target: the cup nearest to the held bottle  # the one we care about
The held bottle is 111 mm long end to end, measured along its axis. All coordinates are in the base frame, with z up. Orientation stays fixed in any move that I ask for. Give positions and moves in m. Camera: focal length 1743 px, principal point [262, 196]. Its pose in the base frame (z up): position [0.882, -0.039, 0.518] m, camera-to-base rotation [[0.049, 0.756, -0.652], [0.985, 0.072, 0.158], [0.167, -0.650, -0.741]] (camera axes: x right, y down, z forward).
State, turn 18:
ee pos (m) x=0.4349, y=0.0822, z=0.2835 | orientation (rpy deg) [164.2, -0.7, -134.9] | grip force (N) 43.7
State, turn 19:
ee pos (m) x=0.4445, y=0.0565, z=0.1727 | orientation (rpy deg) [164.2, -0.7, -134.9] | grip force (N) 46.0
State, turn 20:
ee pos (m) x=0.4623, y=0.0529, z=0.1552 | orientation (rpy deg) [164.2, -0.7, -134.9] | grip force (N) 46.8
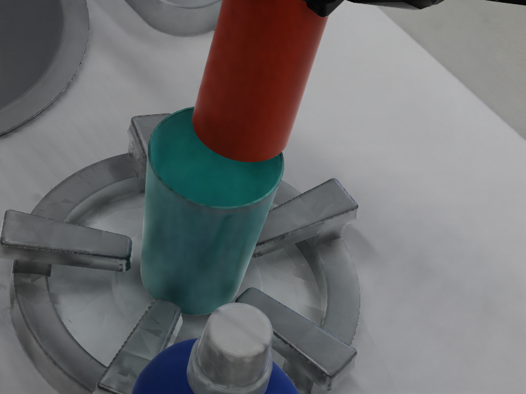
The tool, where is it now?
x=0.4623, y=0.0529, z=0.1552
